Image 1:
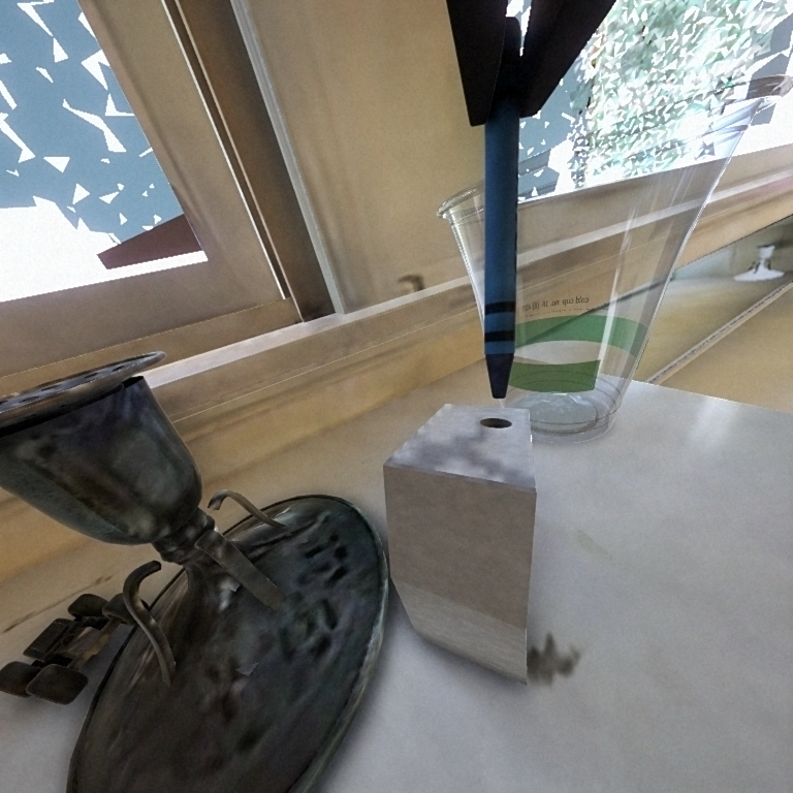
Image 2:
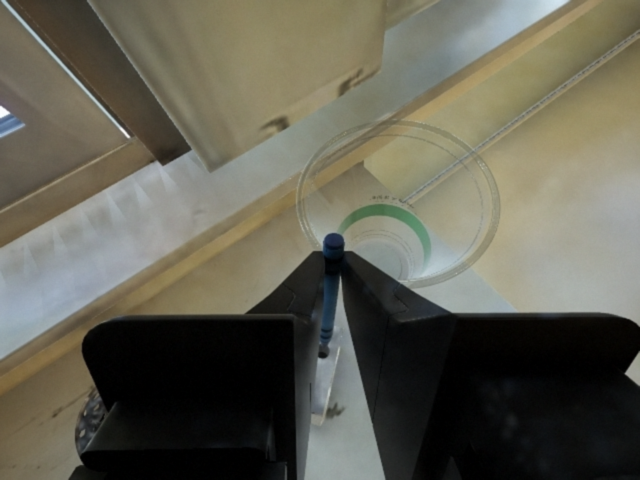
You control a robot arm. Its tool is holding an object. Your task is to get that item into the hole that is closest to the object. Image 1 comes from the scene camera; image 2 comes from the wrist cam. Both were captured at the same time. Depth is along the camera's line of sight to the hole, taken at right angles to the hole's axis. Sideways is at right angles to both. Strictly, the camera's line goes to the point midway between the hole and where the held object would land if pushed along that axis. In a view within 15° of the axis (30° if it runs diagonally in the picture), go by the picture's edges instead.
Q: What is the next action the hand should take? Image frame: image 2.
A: Swing the object's tail end 3.8° closer to the camera, pivoting on its leading end. Move the object 0.7 mm left and 0.7 mm closer to the camera. Then push it straight in.
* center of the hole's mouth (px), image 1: (495, 422)
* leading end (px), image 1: (499, 398)
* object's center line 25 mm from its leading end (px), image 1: (499, 306)
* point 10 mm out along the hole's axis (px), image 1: (496, 388)
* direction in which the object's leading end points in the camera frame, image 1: [0.05, 0.99, 0.15]
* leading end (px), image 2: (324, 345)
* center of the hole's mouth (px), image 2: (322, 350)
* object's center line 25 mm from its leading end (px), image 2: (326, 323)
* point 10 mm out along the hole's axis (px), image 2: (323, 344)
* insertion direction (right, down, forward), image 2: [-0.04, 0.66, 0.75]
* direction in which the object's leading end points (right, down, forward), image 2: [-0.03, 0.71, 0.70]
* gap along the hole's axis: 7.2 mm
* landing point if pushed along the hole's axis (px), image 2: (323, 349)
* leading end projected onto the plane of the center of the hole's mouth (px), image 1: (498, 422)
